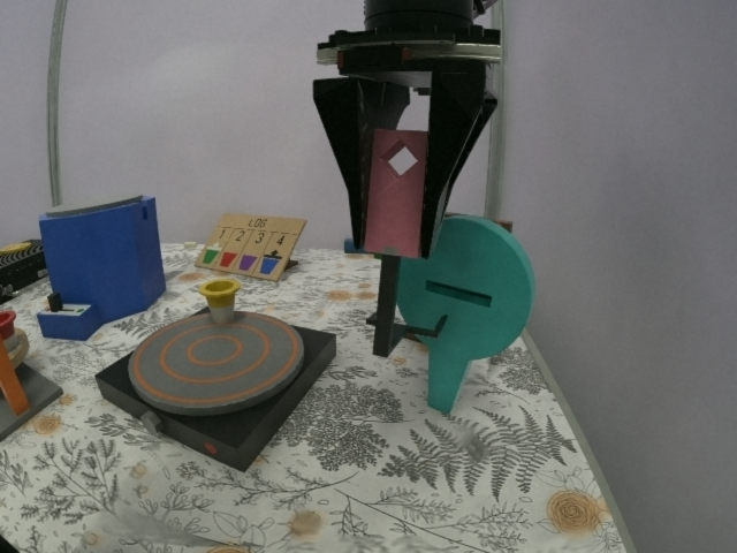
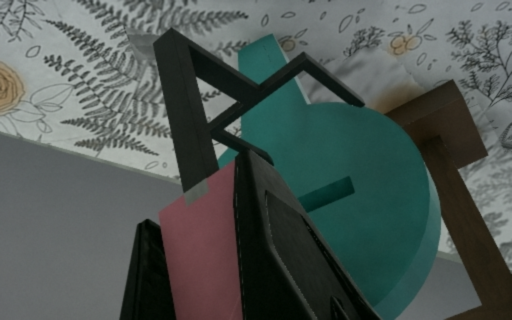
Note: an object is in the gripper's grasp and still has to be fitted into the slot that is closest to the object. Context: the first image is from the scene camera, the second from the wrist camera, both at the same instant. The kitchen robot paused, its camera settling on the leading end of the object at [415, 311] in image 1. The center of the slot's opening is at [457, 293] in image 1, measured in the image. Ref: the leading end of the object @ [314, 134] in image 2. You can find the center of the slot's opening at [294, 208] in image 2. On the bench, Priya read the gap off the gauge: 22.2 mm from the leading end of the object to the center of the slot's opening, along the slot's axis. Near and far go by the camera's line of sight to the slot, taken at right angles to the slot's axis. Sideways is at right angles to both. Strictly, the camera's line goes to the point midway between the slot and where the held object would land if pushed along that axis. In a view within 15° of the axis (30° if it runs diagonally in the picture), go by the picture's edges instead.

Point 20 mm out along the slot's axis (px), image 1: [447, 302]
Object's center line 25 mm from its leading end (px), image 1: [406, 322]
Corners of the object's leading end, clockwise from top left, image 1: [385, 303], [447, 314], [446, 319], [385, 308]
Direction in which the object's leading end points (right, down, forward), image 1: [0.35, -0.17, 0.92]
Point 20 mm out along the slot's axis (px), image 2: [273, 184]
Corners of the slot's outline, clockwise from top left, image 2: [238, 223], [349, 175], [355, 192], [241, 240]
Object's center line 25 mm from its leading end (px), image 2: [275, 110]
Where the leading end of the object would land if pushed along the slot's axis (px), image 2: [335, 164]
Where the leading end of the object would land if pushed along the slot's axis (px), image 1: [429, 301]

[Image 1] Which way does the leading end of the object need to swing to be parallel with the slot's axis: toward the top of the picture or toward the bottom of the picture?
Up

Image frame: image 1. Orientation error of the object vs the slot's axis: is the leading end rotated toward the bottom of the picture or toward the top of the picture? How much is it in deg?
7° down

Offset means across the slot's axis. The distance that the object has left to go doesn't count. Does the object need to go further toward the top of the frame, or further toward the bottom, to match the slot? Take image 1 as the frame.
Further toward the top

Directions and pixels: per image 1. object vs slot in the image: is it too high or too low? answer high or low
low

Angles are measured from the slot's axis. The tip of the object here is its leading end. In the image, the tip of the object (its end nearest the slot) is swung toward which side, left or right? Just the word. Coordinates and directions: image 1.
left

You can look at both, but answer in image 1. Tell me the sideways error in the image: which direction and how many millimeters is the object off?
Left, 22.0 mm

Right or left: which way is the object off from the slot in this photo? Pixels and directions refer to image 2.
It's off to the right.

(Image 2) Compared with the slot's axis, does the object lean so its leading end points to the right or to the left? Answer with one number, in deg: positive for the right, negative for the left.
15
